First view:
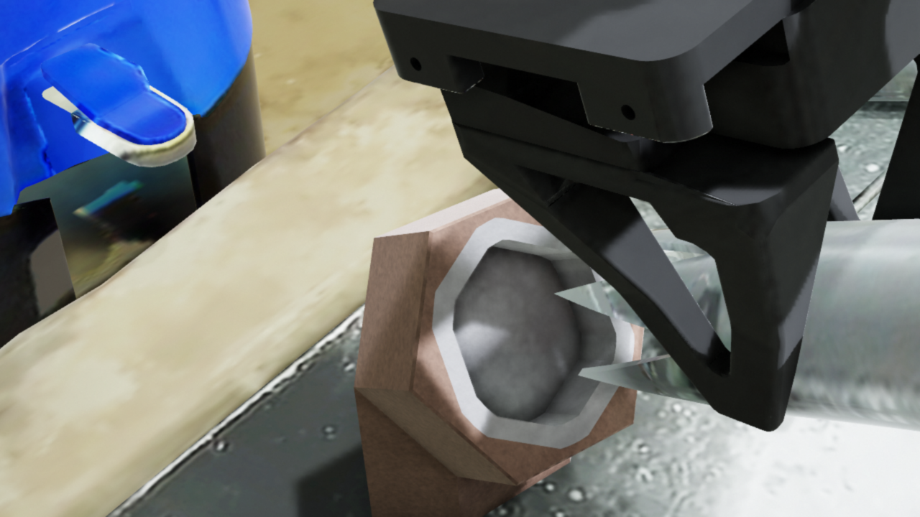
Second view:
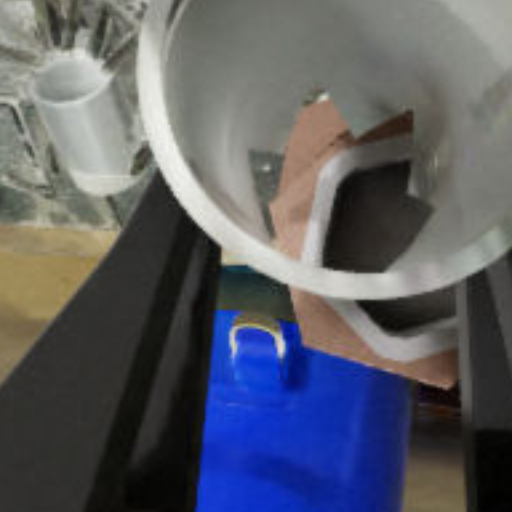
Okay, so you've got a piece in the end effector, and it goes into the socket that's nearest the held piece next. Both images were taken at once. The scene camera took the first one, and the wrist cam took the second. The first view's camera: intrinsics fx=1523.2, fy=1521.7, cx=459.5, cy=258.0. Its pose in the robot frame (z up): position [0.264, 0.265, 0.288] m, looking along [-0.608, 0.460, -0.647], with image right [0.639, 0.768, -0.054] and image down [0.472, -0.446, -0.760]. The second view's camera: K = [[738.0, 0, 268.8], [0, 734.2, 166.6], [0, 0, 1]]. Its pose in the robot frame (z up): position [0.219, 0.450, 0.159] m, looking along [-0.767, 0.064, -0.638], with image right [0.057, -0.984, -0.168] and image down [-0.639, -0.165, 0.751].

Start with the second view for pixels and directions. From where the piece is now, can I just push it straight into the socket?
No. Tilt the piece's tail end 4 deg down in the image, pivoting on its leading end. Move the piece 17.4 mm right and 7.5 mm down in the image. Then guide it straight in.
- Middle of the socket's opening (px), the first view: [536, 330]
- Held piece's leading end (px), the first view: [620, 309]
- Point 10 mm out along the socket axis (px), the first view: [562, 330]
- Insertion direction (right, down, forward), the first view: [-0.50, 0.05, 0.86]
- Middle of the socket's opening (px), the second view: [409, 243]
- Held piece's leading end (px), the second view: [334, 210]
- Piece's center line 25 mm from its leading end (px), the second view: [336, 197]
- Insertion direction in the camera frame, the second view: [0.06, 0.10, 0.99]
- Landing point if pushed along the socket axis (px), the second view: [334, 212]
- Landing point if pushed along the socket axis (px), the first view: [604, 310]
